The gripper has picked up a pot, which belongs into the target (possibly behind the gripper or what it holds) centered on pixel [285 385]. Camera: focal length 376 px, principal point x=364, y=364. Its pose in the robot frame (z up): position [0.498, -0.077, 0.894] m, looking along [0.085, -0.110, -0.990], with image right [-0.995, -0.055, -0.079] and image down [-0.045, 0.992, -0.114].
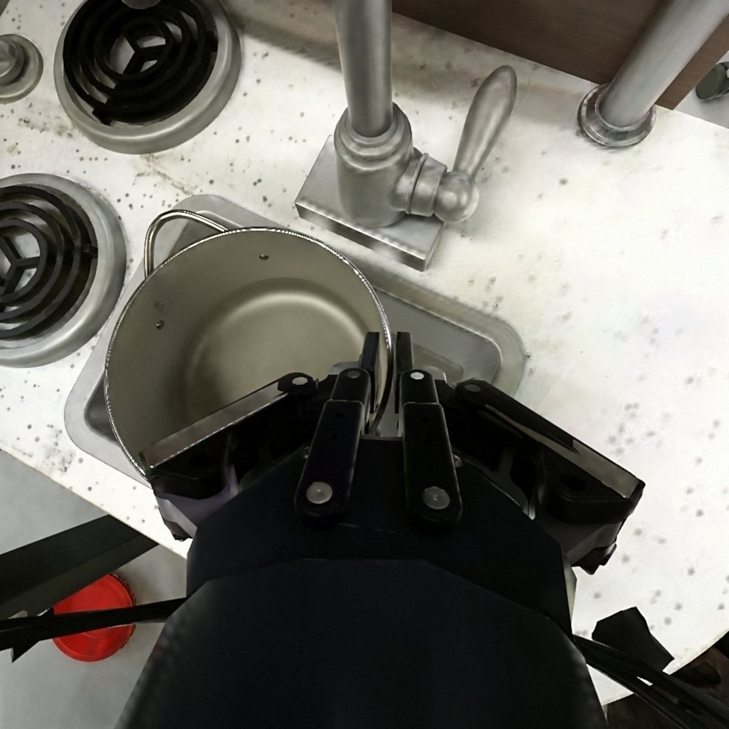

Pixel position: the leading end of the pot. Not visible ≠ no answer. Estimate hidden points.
x=284, y=380
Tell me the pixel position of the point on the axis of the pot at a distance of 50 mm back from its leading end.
x=254, y=364
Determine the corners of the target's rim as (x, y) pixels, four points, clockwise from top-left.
x=193, y=205, x=509, y=347, x=394, y=597, x=76, y=420
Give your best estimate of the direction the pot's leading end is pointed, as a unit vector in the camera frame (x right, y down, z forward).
[0.07, 0.19, 0.98]
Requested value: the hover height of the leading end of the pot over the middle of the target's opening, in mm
8.2 mm
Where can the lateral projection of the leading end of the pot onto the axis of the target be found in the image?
x=281, y=384
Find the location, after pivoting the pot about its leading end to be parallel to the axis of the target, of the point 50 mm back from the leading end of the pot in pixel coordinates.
x=253, y=372
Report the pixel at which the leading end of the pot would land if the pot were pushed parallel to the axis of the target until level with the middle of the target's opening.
x=288, y=381
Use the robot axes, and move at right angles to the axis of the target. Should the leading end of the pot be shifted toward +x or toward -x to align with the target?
+x
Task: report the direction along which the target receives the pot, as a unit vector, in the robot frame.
[0.00, 0.00, -1.00]
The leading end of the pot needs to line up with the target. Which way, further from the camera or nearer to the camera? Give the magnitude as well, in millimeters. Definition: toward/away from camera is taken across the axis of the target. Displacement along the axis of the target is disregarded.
Further, 0.9 mm
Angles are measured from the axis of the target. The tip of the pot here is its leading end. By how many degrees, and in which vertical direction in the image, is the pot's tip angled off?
4° down
